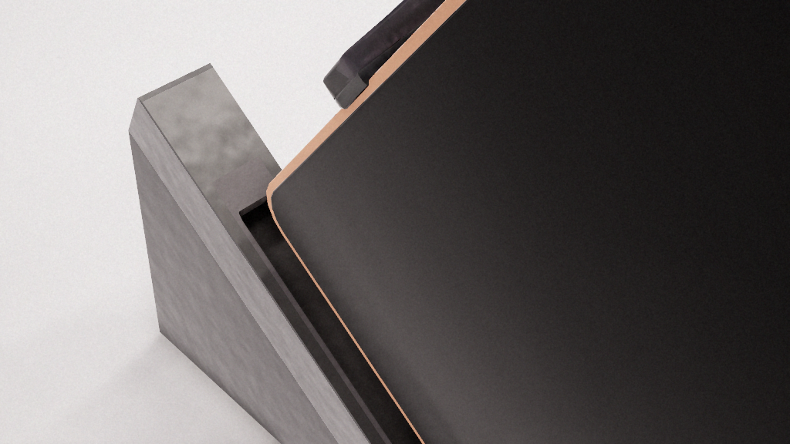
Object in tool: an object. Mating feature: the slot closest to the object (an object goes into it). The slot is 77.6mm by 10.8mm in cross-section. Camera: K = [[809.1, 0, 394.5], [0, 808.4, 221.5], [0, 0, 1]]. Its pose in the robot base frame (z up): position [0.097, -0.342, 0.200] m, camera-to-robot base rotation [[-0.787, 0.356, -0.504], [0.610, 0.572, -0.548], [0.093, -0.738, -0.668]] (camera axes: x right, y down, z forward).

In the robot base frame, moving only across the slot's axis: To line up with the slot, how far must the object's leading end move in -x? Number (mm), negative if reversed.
-1.8
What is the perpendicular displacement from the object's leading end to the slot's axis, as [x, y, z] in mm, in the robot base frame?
[1.8, 0.8, -0.7]
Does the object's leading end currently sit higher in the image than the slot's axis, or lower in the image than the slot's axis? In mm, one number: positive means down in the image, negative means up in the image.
-1.3
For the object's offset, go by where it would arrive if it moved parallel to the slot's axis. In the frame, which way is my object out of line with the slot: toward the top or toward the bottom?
top
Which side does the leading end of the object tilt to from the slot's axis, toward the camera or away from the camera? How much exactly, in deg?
Toward, 1 deg
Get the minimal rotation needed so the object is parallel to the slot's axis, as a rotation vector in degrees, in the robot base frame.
[1, 0, 0]
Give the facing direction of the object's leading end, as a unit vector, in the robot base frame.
[-0.04, -0.59, -0.80]
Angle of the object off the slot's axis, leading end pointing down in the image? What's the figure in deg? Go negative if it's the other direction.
-1
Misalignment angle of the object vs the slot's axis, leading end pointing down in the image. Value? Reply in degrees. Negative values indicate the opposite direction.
-1
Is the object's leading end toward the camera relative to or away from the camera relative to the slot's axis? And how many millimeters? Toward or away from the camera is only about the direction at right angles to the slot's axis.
Away, 1.7 mm
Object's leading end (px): (367, 328)
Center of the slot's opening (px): (350, 341)
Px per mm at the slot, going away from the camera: 4.1
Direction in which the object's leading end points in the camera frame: [-0.41, 0.24, 0.88]
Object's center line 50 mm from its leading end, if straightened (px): (474, 288)
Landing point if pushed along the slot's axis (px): (354, 333)
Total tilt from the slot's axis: 1 deg
